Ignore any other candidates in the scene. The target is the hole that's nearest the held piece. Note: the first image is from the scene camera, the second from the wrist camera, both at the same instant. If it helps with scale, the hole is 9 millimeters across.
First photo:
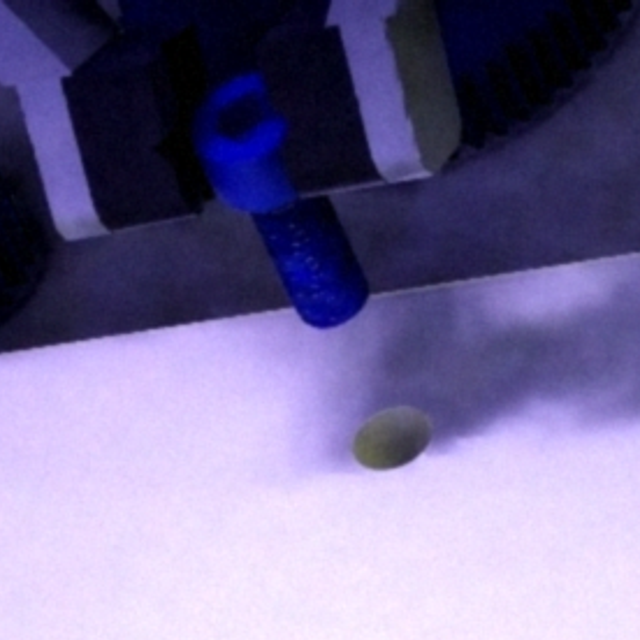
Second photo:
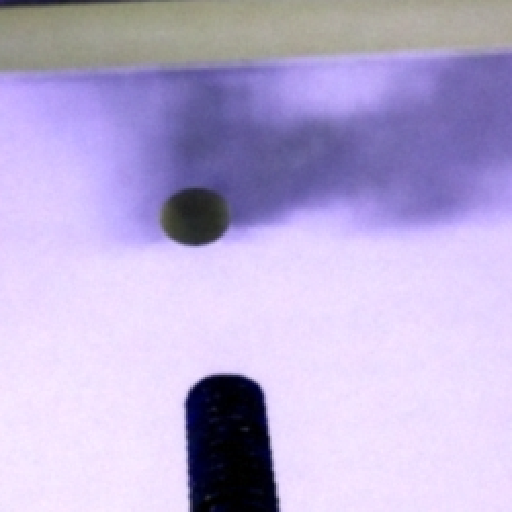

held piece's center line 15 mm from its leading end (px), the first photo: [287, 204]
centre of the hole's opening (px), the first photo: [392, 437]
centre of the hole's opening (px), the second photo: [195, 218]
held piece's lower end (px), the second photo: [224, 397]
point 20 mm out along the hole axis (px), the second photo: [204, 341]
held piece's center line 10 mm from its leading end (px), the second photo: [231, 484]
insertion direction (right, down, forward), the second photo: [-0.02, -0.48, 0.88]
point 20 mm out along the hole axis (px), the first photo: [334, 314]
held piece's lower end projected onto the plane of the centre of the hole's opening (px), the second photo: [210, 234]

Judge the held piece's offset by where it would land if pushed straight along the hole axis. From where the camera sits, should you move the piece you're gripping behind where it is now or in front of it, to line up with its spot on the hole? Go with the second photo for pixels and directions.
In front

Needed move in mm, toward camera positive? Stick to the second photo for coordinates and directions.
3 mm
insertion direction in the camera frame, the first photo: [0.32, 0.64, 0.70]
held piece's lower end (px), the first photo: [333, 300]
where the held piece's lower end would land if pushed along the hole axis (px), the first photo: [405, 454]

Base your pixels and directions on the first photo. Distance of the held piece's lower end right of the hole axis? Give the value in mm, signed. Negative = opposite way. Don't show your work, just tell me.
1
